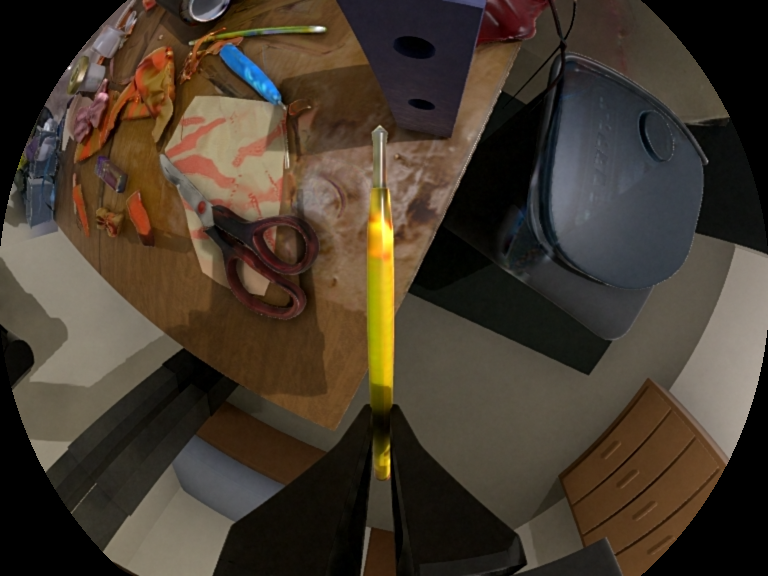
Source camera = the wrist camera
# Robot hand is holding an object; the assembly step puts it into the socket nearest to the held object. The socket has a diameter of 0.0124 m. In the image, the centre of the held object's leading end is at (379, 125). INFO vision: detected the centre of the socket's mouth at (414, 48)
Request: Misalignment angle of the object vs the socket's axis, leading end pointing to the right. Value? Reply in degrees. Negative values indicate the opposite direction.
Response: -12

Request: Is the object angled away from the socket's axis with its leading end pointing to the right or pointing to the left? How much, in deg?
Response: Left, 12°

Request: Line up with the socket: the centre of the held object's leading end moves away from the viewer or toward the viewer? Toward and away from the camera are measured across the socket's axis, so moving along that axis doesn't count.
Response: Toward

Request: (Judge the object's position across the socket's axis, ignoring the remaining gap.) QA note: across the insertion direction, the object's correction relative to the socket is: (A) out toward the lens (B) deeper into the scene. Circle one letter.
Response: A
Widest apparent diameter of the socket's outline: 45 px
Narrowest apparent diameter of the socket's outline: 21 px
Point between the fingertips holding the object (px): (381, 414)
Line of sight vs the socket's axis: 57°
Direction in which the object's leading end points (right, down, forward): [0.00, -0.94, -0.34]
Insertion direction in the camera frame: [0.21, -0.92, -0.32]
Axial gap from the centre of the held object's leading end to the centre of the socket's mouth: 26.2 mm
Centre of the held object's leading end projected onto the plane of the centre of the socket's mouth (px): (398, 50)
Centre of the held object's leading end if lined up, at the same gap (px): (395, 124)
